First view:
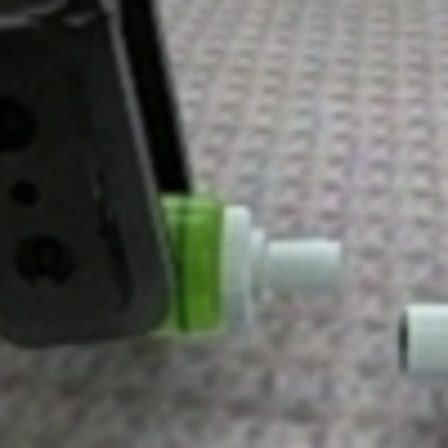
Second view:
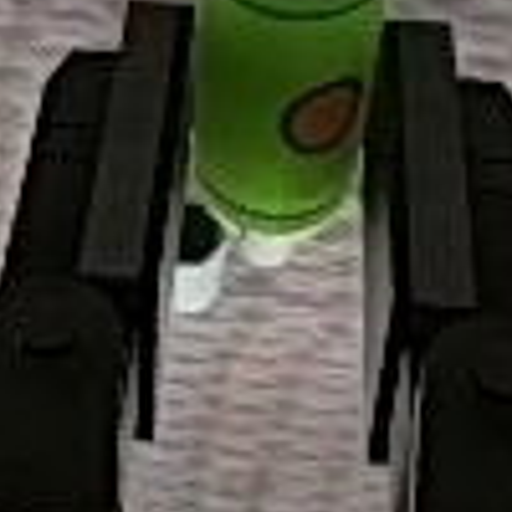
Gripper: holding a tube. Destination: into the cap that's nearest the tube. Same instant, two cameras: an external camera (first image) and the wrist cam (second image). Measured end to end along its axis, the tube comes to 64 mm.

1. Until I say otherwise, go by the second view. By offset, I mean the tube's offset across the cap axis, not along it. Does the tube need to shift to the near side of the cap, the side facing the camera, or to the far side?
far
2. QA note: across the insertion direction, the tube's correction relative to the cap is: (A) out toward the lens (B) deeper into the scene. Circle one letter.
B
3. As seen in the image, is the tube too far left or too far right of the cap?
Too far right
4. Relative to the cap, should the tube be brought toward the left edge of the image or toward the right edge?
It should be brought toward the left edge.
